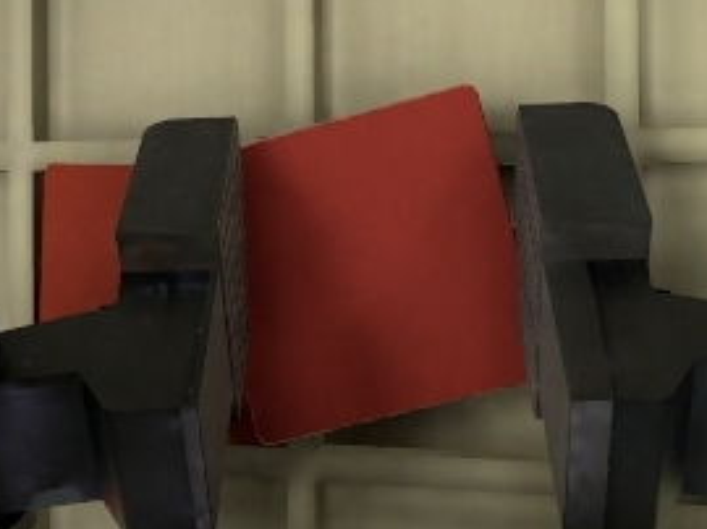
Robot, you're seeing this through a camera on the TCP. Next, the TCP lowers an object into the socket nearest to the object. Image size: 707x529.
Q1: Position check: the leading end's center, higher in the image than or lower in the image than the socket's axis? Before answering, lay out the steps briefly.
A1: Leading end at (365, 262), socket at (456, 310)
Gap along the axis ≈ 6.6 mm
Pushed straight in, it lands at (381, 260)
Its miss has a component of 49.4 px toward the top of the picture
Scale that way ≈ 10.96 px/mm
Offset = 49.4 / 10.96 = 4.5 mm
=> Higher
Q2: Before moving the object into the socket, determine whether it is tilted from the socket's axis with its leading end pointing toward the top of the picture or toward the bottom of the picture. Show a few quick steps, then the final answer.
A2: Leading end at (365, 262)
10 mm back along its center line: (364, 283)
If it were straight, that would be at (338, 266)
The difference has a component of 16.2 px toward the bottom of the picture
At about 12.44 px/mm, that's 16.2 / 12.44 = 1.3 mm
Its rear end leans asin(1.3 / 10) = 7° that way, so its leading end points toward the top of the picture
=> Up
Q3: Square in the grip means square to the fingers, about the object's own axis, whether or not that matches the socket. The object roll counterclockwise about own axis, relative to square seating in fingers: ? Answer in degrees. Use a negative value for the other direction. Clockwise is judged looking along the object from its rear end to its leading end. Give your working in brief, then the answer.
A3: Across its leading end, its midline runs from (225, 299) to (510, 225)
Square in the fingers, that would run from (220, 266) to (515, 258)
So it's rolled about 13° counterclockwise
=> 13
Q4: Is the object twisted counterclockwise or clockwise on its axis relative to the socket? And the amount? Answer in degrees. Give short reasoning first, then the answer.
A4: Across its leading end, its midline runs from (225, 299) to (510, 225)
Matched to the socket, that would run from (220, 264) to (515, 260)
So it's rolled about 14° counterclockwise
=> Counterclockwise, 14 degrees
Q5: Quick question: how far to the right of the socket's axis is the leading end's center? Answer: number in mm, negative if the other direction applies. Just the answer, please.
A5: -6.8
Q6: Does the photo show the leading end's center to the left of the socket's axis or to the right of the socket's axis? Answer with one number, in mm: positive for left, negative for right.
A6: 6.8
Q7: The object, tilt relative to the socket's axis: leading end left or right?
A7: Left
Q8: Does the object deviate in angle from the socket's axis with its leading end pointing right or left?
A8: Left
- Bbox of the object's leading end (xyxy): [185, 80, 548, 435]
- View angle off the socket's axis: 10 degrees
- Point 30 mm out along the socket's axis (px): (386, 339)
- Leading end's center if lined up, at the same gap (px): (443, 315)
